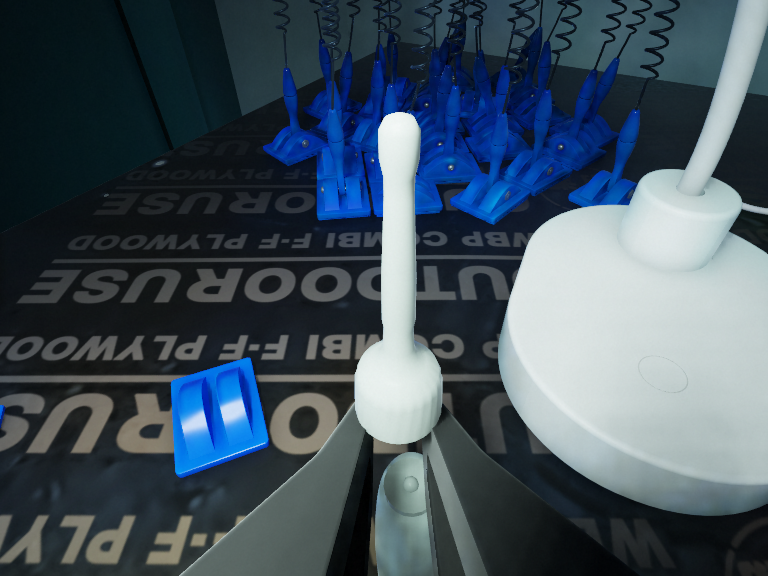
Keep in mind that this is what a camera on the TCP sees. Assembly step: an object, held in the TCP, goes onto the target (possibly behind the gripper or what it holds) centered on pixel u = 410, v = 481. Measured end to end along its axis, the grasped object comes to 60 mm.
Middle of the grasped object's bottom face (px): (398, 404)
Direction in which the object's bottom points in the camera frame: [0.02, 0.75, 0.66]
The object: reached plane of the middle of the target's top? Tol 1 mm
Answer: No
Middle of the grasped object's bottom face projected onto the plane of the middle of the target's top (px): (397, 463)
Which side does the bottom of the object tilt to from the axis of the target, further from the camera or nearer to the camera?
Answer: Nearer
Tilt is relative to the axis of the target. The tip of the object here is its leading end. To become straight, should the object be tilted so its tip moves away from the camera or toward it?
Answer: It should be tilted so its tip moves away from the camera.
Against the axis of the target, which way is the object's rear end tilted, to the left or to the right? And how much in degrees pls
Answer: 0.2 degrees left
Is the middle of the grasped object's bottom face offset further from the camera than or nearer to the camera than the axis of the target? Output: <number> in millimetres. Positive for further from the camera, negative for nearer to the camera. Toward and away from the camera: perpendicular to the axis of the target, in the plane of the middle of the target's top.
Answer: 4.3
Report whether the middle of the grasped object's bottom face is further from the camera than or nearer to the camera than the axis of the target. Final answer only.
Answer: Further
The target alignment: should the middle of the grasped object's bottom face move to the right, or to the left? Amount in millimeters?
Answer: 3.4 mm right
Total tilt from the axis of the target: 1.7 degrees
